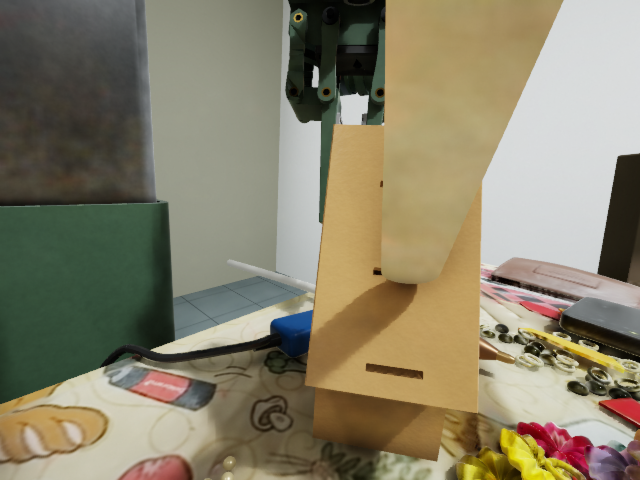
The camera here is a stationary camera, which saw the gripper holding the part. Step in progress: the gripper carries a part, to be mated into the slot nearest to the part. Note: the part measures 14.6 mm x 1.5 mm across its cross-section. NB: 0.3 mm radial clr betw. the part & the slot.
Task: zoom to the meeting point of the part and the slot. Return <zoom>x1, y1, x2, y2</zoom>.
<zoom>270, 170, 530, 430</zoom>
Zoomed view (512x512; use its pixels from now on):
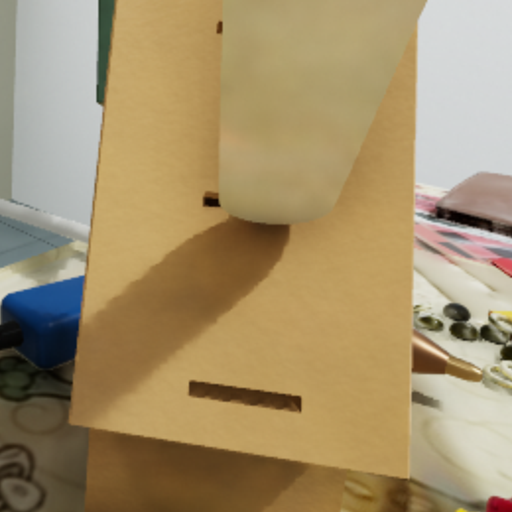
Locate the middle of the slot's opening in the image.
(256, 203)
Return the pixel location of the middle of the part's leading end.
(270, 218)
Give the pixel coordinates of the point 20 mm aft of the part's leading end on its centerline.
(284, 154)
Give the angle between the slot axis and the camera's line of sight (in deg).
8
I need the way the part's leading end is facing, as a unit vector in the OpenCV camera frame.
[0.18, 0.49, 0.86]
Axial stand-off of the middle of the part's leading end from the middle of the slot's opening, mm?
Unclear from nearly end-on: probably 0 to 8 mm. A side view would settle it.
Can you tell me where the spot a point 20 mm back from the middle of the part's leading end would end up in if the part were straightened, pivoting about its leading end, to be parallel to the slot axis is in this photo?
(299, 211)
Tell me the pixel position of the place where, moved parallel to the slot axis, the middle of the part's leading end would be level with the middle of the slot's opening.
(270, 219)
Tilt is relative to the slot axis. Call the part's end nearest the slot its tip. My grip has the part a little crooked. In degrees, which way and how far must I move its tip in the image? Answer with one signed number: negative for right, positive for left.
3°
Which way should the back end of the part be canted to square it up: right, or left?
It should be canted right.
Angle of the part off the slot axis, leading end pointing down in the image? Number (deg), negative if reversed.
19
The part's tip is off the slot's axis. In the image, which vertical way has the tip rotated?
Down
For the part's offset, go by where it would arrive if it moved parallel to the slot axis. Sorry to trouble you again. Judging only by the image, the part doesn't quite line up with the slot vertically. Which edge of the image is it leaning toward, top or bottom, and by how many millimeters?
Bottom, 2 mm
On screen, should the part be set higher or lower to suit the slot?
higher
